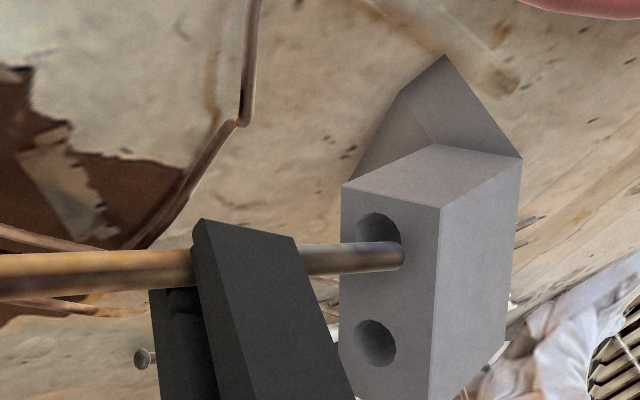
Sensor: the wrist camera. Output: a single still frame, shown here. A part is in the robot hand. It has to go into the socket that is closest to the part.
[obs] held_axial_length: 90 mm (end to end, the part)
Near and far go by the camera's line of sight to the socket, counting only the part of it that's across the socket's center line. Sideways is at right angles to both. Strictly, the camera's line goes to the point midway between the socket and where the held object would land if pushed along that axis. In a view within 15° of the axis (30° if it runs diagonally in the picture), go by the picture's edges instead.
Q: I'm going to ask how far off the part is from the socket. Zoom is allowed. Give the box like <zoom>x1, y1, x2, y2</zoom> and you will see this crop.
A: <zoom>280, 190, 470, 380</zoom>
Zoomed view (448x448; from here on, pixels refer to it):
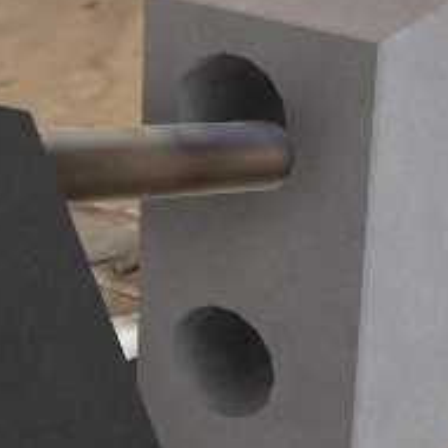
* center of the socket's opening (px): [231, 114]
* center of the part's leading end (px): [275, 154]
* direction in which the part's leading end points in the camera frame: [0.70, 0.02, 0.72]
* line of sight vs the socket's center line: 37 degrees
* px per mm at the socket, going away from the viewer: 9.5
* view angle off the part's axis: 38 degrees
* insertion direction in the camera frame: [0.58, -0.26, 0.77]
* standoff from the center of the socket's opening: 1 mm
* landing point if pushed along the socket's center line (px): [283, 149]
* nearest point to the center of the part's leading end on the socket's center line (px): [222, 118]
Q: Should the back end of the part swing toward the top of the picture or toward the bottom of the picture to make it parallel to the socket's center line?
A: down
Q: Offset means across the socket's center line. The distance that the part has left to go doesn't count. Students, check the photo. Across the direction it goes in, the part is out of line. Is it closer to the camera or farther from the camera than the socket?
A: Closer
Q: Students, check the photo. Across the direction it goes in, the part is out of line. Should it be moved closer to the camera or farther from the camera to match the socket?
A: Farther
